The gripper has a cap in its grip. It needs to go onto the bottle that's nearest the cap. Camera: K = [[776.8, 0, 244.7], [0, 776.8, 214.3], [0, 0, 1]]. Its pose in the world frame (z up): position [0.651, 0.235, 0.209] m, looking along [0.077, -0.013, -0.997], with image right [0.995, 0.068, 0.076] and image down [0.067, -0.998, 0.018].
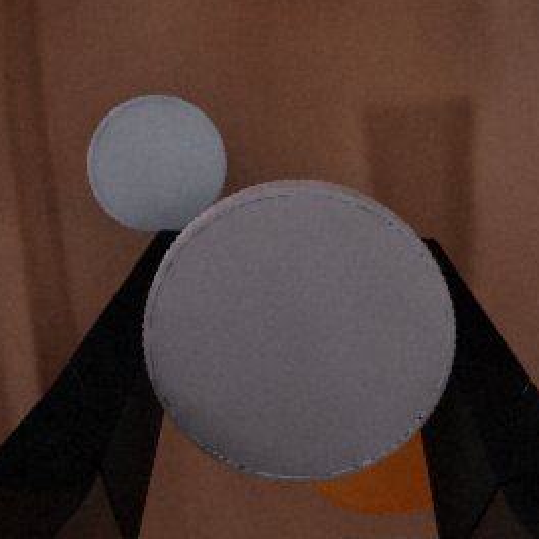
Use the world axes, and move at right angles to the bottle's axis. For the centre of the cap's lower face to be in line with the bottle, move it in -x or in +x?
+x

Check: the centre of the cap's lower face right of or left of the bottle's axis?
left

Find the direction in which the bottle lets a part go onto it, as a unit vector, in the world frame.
[0.00, 0.00, -1.00]

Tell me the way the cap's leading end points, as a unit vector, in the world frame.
[0.09, 0.18, -0.98]

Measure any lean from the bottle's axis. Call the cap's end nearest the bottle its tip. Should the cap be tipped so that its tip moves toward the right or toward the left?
Its tip should move toward the left.

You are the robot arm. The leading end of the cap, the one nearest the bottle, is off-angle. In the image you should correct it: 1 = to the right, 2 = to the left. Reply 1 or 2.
2

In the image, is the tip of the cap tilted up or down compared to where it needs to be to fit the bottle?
up

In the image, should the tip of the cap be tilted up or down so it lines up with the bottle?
down

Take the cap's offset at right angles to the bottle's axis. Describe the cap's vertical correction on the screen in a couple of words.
Move it down

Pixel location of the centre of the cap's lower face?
(296, 327)

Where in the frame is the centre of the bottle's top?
(388, 407)

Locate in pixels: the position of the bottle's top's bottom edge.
(387, 517)

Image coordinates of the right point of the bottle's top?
(496, 405)

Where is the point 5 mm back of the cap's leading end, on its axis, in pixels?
(298, 338)

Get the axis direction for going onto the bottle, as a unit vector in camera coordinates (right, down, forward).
[-0.08, -0.02, 1.00]

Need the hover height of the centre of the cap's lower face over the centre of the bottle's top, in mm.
25.2 mm

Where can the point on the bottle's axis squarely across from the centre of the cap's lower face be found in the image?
(430, 450)

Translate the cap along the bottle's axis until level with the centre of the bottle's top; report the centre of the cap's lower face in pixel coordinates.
(277, 305)
